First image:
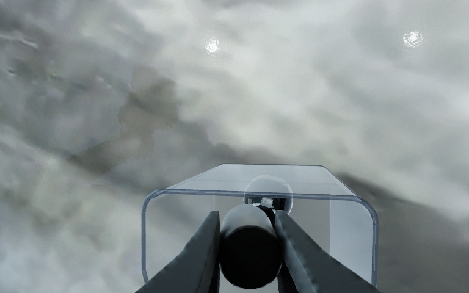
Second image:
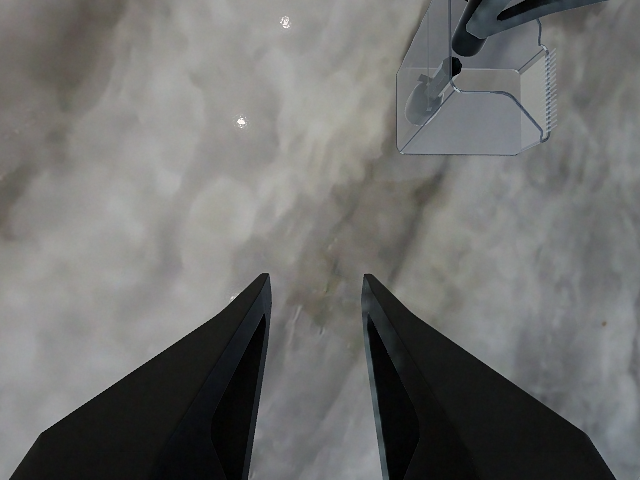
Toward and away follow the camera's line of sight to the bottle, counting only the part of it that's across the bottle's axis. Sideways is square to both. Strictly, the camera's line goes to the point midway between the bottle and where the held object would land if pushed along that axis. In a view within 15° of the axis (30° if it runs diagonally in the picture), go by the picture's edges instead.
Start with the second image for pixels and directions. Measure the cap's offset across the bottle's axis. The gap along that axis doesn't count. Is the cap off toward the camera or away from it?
toward
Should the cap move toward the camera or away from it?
away
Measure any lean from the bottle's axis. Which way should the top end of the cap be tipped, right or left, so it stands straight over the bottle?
It should be tipped right.
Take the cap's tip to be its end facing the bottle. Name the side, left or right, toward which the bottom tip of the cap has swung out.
right
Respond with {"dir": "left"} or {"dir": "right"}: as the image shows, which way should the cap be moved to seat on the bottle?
{"dir": "right"}
